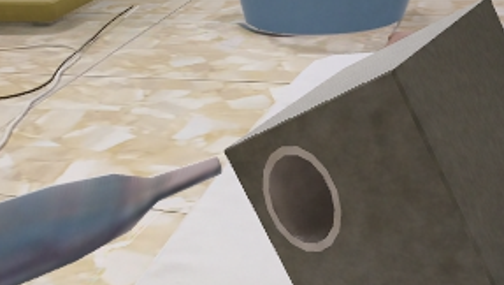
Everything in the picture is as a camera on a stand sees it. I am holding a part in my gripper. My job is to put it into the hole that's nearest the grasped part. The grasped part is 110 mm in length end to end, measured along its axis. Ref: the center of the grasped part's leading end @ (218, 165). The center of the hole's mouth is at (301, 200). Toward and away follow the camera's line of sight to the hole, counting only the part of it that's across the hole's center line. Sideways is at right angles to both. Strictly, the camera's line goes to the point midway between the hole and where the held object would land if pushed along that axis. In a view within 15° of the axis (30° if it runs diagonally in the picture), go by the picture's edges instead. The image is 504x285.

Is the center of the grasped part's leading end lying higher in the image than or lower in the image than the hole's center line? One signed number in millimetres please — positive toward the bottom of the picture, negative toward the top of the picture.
-12.3
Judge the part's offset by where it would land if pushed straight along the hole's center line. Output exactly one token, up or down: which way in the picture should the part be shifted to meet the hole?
down
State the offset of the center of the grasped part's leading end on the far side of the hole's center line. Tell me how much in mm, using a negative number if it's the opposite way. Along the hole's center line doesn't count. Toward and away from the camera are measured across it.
0.1
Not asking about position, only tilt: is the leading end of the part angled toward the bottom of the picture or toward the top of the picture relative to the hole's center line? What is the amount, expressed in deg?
10° down
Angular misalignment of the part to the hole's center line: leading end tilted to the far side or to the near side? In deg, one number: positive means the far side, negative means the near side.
-3
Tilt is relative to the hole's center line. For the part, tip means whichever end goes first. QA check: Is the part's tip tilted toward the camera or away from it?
The tip is tilted 3° toward the camera.
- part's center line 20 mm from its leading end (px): (126, 198)
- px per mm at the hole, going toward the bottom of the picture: 6.2
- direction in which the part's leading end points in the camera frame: [0.68, -0.32, 0.66]
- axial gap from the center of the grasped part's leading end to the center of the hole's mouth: 11.5 mm
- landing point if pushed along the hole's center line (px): (253, 140)
